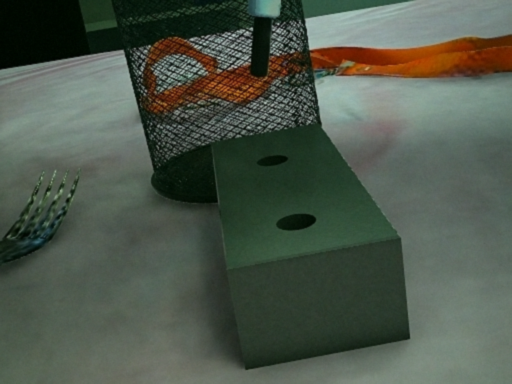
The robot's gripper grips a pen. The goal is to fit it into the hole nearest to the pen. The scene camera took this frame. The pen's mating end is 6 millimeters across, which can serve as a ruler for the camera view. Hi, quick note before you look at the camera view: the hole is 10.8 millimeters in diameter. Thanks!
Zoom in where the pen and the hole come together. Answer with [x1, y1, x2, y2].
[100, 0, 390, 290]
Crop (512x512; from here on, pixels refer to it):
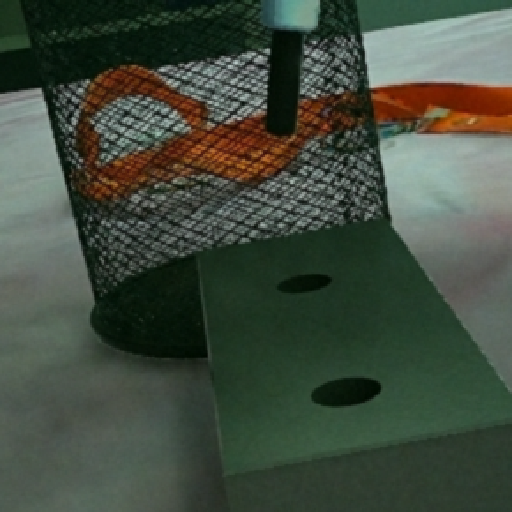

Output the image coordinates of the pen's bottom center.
[280, 135]

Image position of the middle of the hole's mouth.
[304, 283]

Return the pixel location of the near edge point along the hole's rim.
[305, 292]

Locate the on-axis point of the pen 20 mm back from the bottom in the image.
[289, 23]

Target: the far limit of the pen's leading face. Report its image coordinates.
[279, 132]

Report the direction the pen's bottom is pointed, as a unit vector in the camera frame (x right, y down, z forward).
[-0.08, 0.95, 0.31]

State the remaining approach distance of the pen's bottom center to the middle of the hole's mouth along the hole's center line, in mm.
30 mm

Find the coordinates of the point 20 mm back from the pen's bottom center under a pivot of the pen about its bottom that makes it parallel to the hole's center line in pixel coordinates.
[263, 25]

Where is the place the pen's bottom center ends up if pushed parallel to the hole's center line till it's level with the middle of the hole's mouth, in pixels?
[304, 287]

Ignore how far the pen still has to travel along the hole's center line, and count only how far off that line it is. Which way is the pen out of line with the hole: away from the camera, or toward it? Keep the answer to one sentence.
It is out of line toward the camera.

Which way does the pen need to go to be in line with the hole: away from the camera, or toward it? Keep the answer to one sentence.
It needs to go away from the camera.

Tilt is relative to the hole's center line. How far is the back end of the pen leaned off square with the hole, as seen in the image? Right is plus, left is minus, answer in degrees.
13°

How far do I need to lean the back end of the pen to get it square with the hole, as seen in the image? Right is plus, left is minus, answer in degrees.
-13°

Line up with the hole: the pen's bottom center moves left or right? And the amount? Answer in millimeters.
0 mm

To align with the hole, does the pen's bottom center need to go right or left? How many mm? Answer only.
0 mm
